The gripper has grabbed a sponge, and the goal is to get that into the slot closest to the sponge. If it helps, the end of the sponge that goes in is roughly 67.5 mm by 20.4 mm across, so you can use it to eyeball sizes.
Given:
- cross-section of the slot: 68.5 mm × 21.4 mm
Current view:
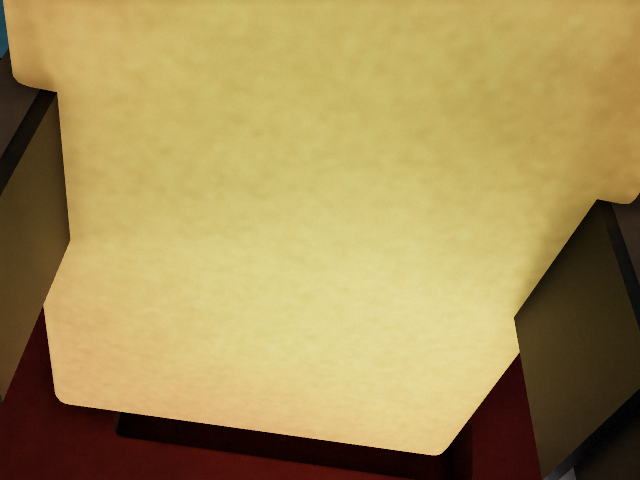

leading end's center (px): [260, 382]
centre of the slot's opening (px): [304, 405]
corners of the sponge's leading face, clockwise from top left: [88, 309], [435, 363], [442, 460], [54, 406]
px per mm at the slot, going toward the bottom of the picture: 5.2
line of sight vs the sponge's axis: 31°
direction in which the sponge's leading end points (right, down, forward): [-0.19, 0.66, 0.73]
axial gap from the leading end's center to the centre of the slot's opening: 7.7 mm
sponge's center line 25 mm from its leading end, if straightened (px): [283, 337]
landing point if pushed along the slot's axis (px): [255, 393]
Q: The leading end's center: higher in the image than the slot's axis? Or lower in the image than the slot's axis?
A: higher
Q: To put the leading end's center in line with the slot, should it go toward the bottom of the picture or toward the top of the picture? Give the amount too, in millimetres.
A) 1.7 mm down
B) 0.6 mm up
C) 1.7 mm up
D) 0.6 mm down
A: A
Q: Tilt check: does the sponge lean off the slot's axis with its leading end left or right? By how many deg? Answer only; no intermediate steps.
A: 1° right
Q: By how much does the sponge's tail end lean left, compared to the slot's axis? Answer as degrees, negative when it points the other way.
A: 1
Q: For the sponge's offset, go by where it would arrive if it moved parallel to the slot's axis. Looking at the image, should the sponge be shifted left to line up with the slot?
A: No
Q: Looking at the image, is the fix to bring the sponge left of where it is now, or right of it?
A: The fix is to bring it right.
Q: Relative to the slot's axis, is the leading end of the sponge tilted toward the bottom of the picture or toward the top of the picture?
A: down
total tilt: 15°
